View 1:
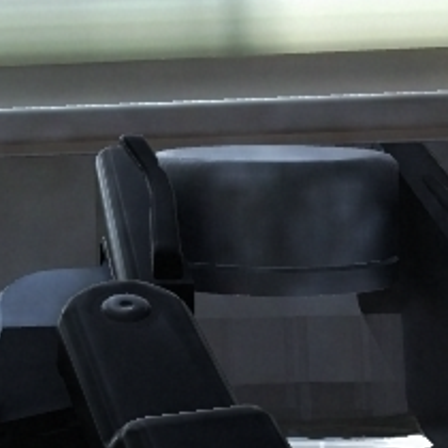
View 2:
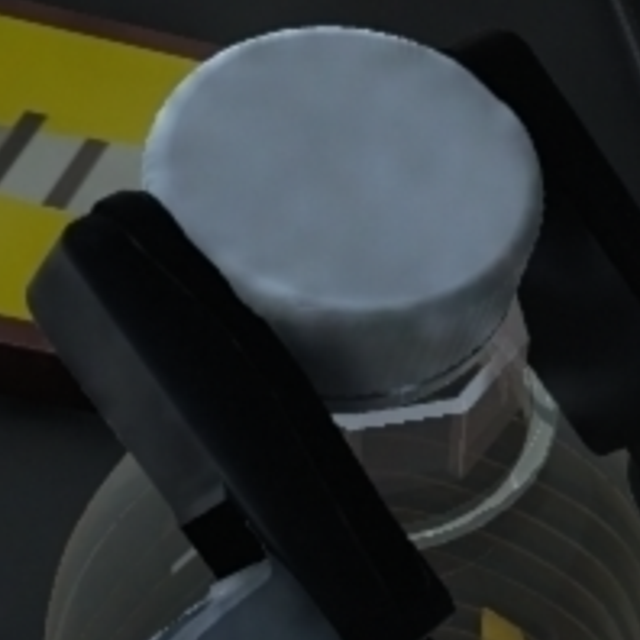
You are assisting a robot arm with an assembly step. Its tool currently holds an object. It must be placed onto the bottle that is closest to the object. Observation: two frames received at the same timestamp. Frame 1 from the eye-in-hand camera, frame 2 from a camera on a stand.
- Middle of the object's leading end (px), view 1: [270, 276]
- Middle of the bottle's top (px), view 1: [294, 316]
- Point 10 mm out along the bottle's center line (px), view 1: [290, 225]
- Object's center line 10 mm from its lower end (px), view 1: [270, 188]
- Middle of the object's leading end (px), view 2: [336, 260]
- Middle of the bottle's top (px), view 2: [388, 316]
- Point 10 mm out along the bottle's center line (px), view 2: [389, 239]
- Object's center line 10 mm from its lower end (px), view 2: [351, 192]
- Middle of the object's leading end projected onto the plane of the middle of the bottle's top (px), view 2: [336, 294]
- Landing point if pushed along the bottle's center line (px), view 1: [272, 316]

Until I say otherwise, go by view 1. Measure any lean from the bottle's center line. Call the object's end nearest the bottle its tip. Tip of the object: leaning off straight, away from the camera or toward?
Away

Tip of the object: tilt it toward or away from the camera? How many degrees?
Toward, 10°

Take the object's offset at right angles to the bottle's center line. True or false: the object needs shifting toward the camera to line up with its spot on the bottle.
True

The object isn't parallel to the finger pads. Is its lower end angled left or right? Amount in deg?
0 degrees
